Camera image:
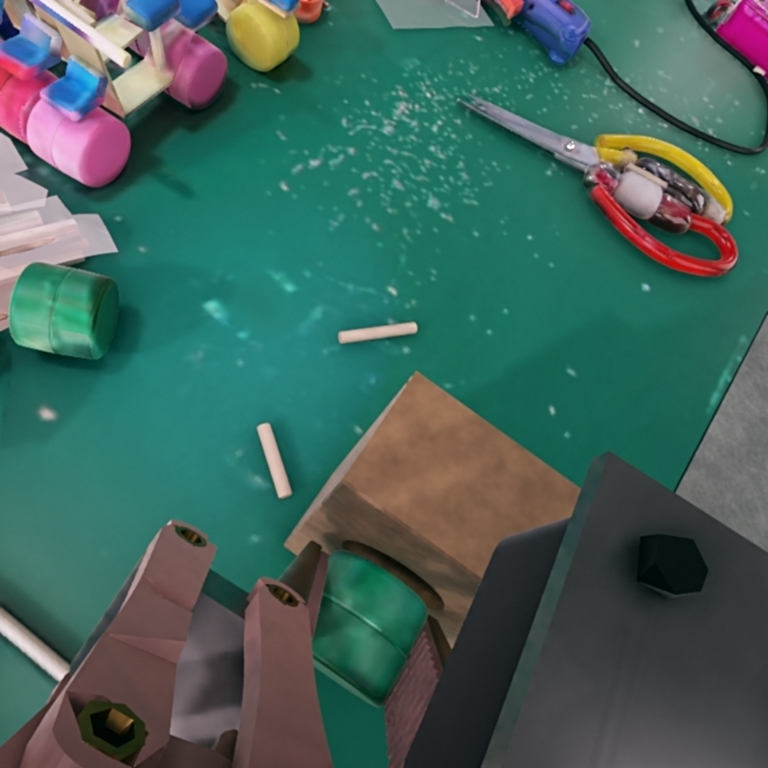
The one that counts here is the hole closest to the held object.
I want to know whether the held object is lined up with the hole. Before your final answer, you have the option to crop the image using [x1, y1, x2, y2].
[250, 480, 480, 710]
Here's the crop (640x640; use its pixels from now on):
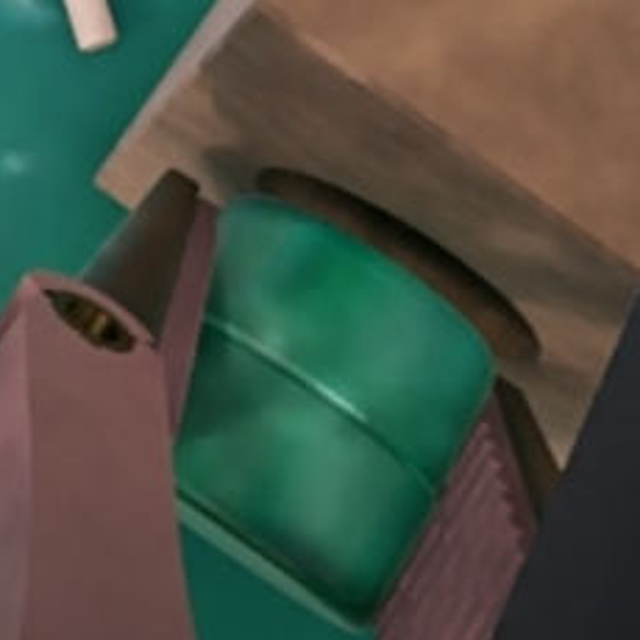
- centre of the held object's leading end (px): [363, 281]
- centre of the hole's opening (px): [393, 265]
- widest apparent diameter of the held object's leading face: 319 px
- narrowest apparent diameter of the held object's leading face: 68 px
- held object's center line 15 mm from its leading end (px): [282, 419]
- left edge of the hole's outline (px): [254, 176]
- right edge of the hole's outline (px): [538, 358]
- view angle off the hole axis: 76.3°
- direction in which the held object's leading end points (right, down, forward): [0.51, -0.71, 0.49]
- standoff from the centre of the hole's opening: 3 mm
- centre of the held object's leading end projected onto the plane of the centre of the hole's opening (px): [377, 255]
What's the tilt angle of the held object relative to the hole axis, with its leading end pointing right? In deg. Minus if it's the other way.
0.5
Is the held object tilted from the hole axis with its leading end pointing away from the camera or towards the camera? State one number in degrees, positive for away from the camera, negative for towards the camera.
-0.4
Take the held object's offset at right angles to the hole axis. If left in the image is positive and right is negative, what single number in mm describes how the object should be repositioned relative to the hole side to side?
-2 mm
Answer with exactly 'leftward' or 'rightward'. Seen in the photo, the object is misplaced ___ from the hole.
leftward
